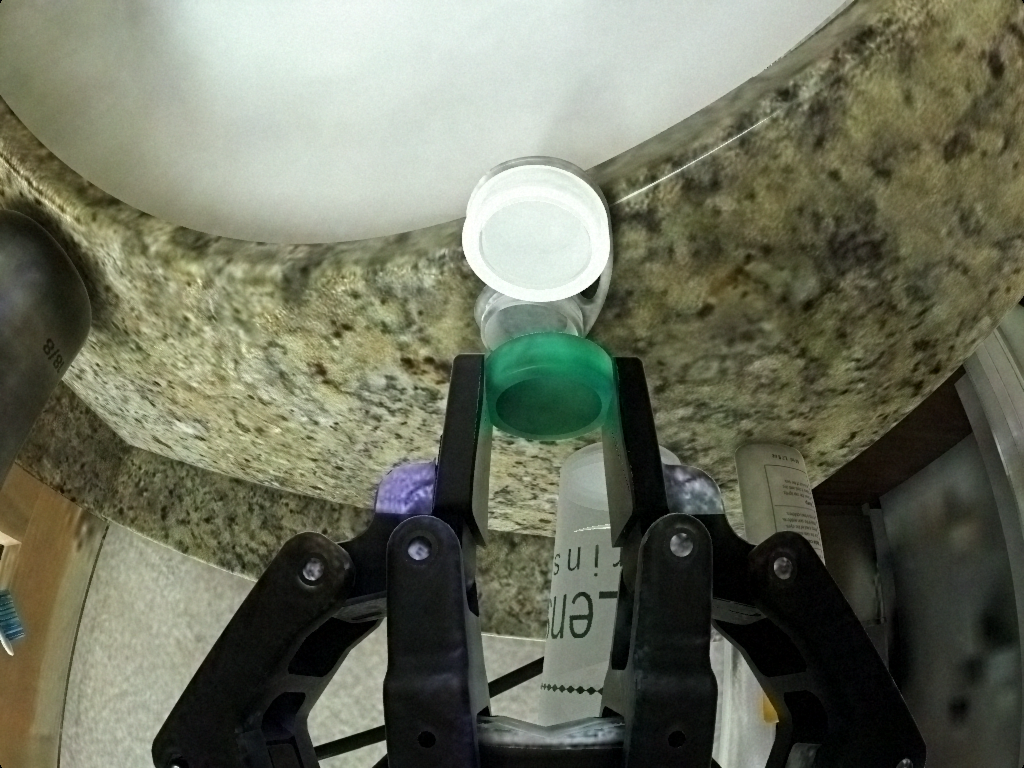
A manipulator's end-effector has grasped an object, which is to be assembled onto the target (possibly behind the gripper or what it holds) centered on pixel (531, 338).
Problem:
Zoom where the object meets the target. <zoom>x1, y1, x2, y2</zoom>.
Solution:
<zoom>390, 200, 670, 480</zoom>
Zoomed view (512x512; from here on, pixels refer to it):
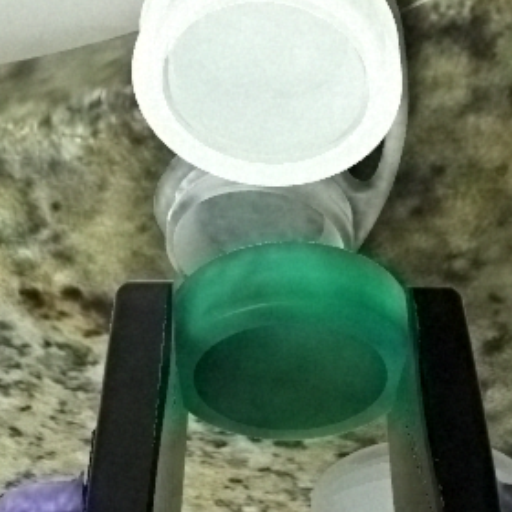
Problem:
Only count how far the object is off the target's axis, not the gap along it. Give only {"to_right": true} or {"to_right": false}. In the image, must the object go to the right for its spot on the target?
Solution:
{"to_right": false}
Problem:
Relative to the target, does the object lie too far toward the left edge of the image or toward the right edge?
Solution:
It lies too far toward the right edge.
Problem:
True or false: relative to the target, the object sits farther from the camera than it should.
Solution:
False
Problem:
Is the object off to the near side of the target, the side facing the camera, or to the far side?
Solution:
near
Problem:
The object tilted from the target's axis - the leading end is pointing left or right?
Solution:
left
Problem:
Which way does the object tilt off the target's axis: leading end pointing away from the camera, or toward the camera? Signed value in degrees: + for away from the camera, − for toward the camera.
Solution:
1
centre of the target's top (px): (258, 253)
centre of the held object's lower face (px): (289, 322)
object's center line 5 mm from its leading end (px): (289, 354)
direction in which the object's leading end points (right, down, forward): [0.03, -0.80, 0.59]
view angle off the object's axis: 53°
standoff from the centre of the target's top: 14.4 mm
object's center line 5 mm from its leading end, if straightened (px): (286, 354)
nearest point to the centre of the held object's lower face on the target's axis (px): (248, 335)
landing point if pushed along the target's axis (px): (295, 239)
